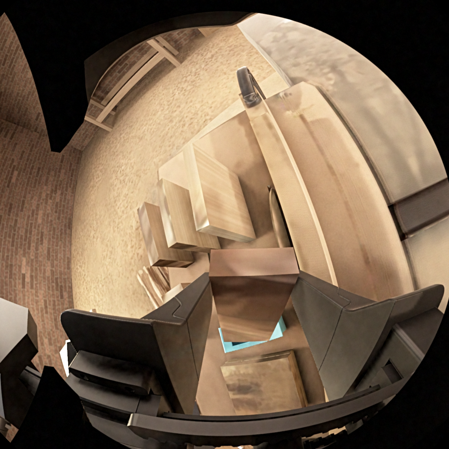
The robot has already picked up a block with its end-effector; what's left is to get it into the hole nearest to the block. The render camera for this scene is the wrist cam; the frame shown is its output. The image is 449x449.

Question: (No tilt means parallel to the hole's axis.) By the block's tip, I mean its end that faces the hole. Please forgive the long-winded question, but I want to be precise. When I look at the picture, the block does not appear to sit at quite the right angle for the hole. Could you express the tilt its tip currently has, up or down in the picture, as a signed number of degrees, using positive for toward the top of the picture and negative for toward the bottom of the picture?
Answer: -17°
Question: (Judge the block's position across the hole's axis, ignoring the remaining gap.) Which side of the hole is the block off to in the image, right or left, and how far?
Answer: Left, 3.5 mm
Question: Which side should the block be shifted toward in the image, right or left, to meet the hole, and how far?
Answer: Right, 3.5 mm
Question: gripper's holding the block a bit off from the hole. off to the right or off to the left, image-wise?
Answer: to the left
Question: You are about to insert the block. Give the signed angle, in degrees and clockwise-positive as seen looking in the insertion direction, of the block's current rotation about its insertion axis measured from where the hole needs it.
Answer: +15°
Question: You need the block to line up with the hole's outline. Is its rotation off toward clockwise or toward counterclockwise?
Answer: It's off toward clockwise.
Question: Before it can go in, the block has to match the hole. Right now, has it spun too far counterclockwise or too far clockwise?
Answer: clockwise
